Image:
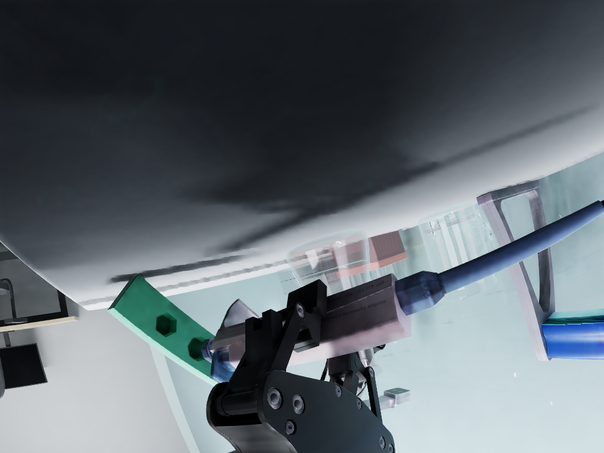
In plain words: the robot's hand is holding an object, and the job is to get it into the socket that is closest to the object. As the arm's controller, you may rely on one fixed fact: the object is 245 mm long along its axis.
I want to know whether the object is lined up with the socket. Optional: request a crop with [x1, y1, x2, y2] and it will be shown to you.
[150, 300, 250, 400]
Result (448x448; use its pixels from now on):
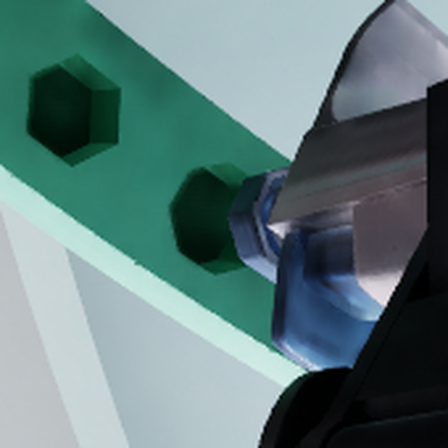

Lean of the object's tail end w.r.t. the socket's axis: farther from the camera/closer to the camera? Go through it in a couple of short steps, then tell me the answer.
Leading end at [273, 226]
30 mm back along its center line: [396, 203]
If it were straight, that would be at [373, 234]
The difference has a component of 24.9 px farther from the camera
At about 6.01 px/mm, that's 24.9 / 6.01 = 4.1 mm
Its tail end leans asin(4.1 / 30) = 8° that way, so its leading end points closer to the camera
So: Farther

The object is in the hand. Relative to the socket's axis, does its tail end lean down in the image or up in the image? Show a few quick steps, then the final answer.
Leading end at [273, 226]
30 mm back along its center line: [396, 203]
If it were straight, that would be at [373, 234]
The difference has a component of 33.2 px up in the image
At about 6.98 px/mm, that's 33.2 / 6.98 = 4.8 mm
Its tail end leans asin(4.8 / 30) = 9° that way, so its leading end points down in the image
So: Up

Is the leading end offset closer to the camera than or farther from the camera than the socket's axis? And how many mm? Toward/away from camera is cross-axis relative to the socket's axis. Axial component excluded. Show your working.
Leading end at [273, 226], socket at [221, 218]
Gap along the axis ≈ 23.5 mm
Pushed straight in, it lands at [211, 220]
Its miss has a component of 9.4 px closer to the camera
Scale that way ≈ 5.18 px/mm
Offset = 9.4 / 5.18 = 1.8 mm
So: Closer, 1.8 mm

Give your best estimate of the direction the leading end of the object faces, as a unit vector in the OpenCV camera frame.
[-0.79, 0.40, 0.46]

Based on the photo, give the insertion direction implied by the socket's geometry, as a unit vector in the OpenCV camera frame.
[-0.71, 0.30, 0.64]

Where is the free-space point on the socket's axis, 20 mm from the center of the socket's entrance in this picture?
[273, 223]

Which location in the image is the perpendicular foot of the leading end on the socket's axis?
[284, 224]
